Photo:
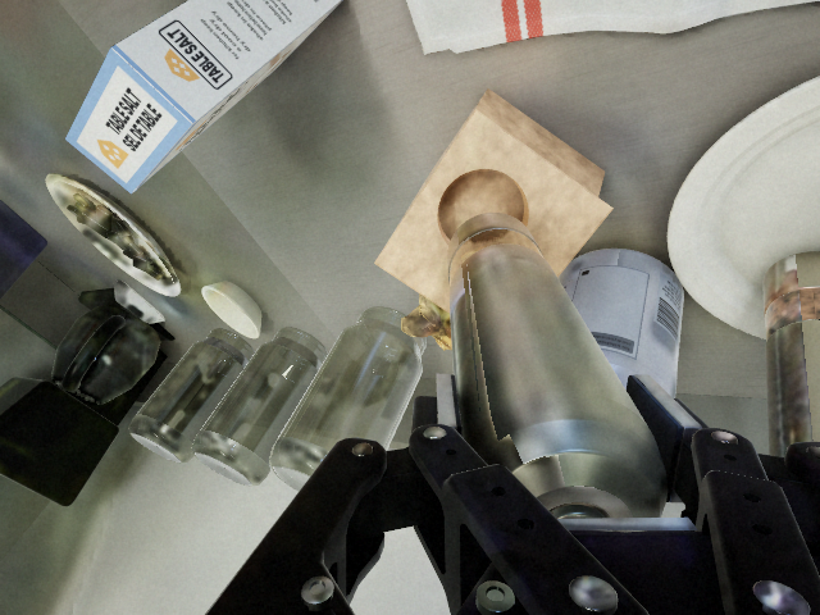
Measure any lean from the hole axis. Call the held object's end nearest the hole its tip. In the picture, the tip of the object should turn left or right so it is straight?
right

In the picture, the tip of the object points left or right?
left

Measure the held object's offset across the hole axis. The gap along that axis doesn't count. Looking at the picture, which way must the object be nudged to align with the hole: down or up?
Up

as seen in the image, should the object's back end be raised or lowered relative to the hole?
it should be raised.

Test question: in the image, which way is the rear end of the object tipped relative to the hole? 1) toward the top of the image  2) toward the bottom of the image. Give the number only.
2

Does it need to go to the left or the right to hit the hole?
left

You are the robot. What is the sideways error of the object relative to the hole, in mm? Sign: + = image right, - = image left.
+5.4 mm

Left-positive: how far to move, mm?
5.4 mm
